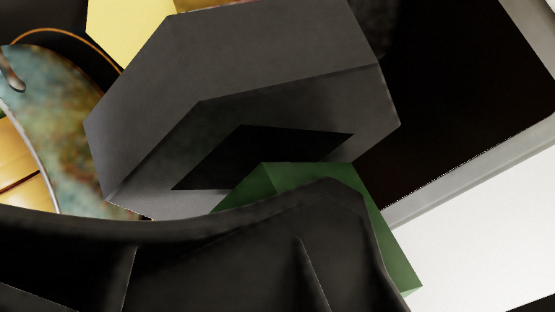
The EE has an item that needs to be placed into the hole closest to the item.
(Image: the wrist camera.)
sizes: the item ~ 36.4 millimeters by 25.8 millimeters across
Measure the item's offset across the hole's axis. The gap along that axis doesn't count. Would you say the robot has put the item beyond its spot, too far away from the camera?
Yes
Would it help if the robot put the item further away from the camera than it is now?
No
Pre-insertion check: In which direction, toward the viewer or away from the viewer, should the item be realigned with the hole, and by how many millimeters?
Toward the viewer, 13.0 mm
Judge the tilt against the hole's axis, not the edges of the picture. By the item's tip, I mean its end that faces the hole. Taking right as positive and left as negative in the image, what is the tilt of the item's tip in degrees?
-5°
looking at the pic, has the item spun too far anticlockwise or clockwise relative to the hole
clockwise
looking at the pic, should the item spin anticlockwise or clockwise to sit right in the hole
anticlockwise
